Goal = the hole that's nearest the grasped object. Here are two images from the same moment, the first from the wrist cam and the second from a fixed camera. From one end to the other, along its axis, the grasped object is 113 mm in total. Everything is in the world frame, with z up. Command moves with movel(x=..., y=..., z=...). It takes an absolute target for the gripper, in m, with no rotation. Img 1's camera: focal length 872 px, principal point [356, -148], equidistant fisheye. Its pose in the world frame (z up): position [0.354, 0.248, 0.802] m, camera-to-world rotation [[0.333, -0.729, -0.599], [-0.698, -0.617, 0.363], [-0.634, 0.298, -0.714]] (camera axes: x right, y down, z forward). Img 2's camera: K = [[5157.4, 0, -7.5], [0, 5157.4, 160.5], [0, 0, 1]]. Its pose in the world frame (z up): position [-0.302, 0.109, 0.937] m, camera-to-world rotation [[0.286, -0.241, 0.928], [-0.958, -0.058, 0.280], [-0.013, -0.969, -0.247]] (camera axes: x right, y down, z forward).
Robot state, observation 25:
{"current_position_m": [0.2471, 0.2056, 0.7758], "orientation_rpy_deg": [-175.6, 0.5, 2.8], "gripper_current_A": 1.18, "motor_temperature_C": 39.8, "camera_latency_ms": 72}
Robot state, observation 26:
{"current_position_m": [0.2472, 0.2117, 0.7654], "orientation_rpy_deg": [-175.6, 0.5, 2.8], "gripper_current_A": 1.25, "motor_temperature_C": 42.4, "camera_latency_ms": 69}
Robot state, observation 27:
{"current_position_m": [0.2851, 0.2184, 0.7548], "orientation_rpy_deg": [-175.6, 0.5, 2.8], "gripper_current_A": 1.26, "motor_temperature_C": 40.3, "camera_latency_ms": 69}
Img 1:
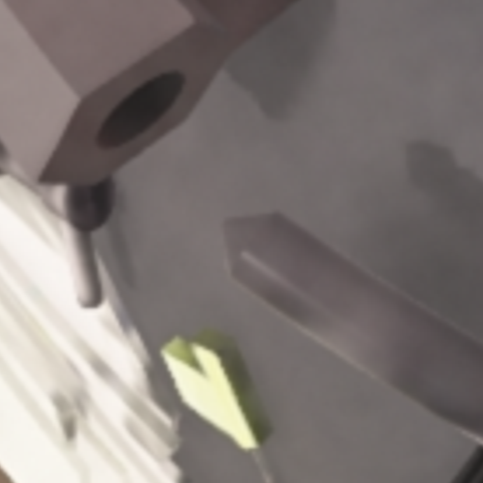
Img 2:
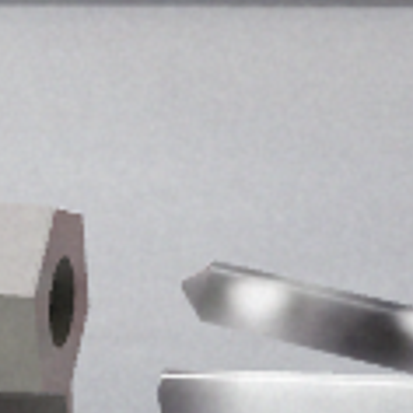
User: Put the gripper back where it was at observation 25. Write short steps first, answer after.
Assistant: Now at [0.2851, 0.2184, 0.7548]
Move by [-0.0380, -0.0128, 0.0210]
x: 0.2851 - 0.0380 = 0.2471
y: 0.2184 - 0.0128 = 0.2056
z: 0.7548 + 0.0210 = 0.7758
Answer: movel(x=0.2471, y=0.2056, z=0.7758)

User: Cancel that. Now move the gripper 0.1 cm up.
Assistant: movel(x=0.2851, y=0.2184, z=0.7558)

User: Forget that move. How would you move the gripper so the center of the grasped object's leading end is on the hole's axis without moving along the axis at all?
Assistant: movel(x=0.2826, y=0.2184, z=0.7523)
